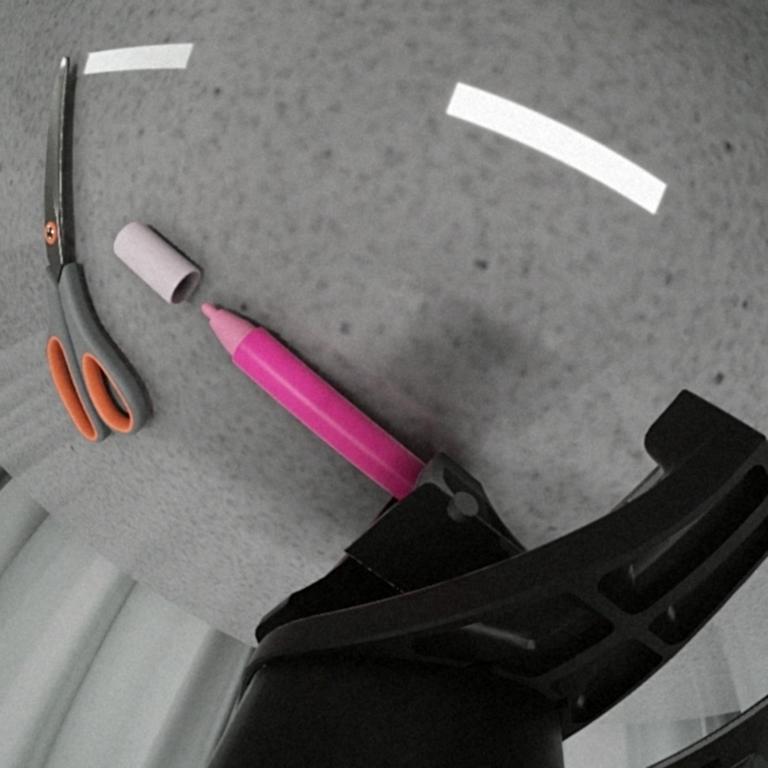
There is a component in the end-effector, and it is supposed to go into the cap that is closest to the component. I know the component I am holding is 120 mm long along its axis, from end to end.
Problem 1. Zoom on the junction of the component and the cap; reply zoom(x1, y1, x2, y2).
zoom(140, 250, 250, 360)
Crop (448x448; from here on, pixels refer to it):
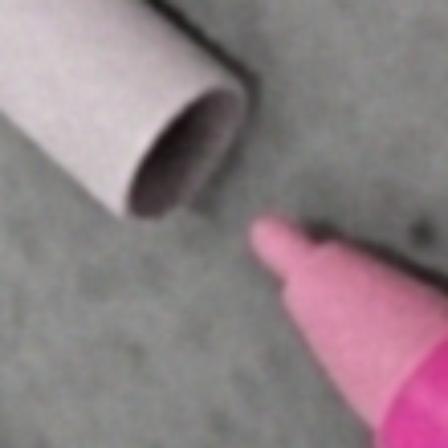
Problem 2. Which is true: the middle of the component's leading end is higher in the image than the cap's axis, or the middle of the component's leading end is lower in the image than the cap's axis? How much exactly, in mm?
lower, 0.5 mm
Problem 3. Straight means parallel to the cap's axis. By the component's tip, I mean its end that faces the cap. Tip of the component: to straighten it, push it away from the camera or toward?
Toward
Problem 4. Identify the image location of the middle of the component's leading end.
(261, 226)
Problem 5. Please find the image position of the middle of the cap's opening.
(185, 154)
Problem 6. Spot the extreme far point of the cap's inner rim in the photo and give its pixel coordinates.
(208, 174)
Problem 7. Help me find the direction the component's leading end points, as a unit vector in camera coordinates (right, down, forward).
[-0.77, -0.64, -0.05]
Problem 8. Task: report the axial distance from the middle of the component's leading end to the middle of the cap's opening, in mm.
9.9 mm
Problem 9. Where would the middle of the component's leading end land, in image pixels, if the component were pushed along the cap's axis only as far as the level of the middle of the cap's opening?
(187, 162)
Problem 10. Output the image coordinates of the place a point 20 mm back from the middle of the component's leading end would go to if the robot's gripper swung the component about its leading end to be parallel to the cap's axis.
(423, 361)
